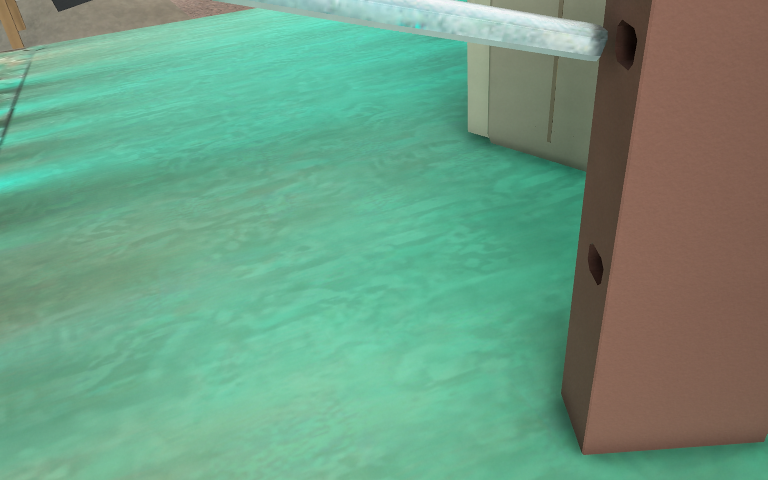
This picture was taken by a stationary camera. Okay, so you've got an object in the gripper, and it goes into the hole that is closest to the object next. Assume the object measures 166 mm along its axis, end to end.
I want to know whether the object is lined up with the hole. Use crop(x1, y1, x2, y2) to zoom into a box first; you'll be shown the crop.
crop(440, 0, 720, 280)
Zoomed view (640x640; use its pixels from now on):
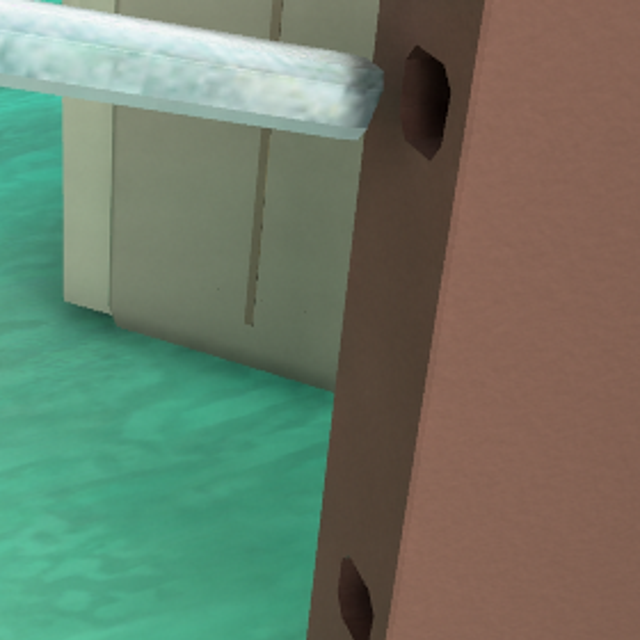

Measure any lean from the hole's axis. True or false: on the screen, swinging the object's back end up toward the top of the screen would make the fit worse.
True

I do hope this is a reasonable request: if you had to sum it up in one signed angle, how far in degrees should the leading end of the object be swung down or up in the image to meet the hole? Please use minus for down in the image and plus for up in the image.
+13.7°

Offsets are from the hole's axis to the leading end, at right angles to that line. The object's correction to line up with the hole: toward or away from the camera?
Toward

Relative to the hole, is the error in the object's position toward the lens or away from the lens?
Away from the lens

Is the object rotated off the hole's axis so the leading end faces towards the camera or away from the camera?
Away

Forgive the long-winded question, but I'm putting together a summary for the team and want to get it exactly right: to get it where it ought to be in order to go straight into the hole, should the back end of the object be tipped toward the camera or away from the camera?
Away
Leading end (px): (362, 99)
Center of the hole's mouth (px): (423, 103)
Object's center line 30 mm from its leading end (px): (66, 48)
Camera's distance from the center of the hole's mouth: 14.6 cm
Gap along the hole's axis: 3.6 mm
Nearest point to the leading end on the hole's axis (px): (385, 107)
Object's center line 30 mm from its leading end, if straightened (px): (57, 127)
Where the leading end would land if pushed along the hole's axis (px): (398, 96)
